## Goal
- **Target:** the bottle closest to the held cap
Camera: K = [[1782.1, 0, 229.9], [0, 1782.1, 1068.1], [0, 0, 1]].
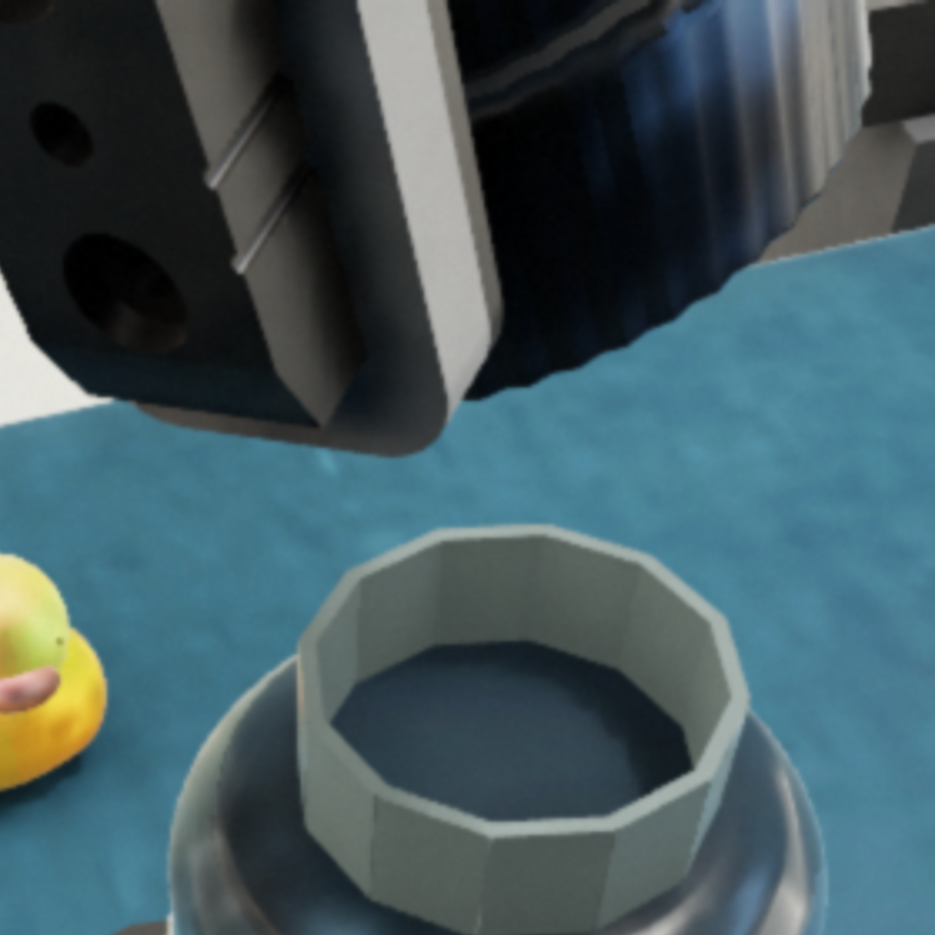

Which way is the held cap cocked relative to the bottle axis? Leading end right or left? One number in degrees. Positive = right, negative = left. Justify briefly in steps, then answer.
Leading end at [508, 177]
10 mm back along its center line: [462, 16]
If it were straight, that would be at [526, 2]
The difference has a component of 62.4 px left
At about 17.96 px/mm, that's 62.4 / 17.96 = 3.5 mm
Its back end leans asin(3.5 / 10) = 20° that way, so its leading end points right
=> 20
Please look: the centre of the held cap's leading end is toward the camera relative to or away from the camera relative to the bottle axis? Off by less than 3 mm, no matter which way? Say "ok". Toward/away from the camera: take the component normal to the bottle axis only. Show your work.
Leading end at [508, 177], bottle at [520, 667]
Gap along the axis ≈ 40.9 mm
Pushed straight on, it lands at [455, 678]
Its miss has a component of 17.0 px toward the camera
Scale that way ≈ 8.85 px/mm
Offset = 17.0 / 8.85 = 1.9 mm
=> ok
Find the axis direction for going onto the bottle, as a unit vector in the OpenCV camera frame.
[0.03, 0.56, 0.83]
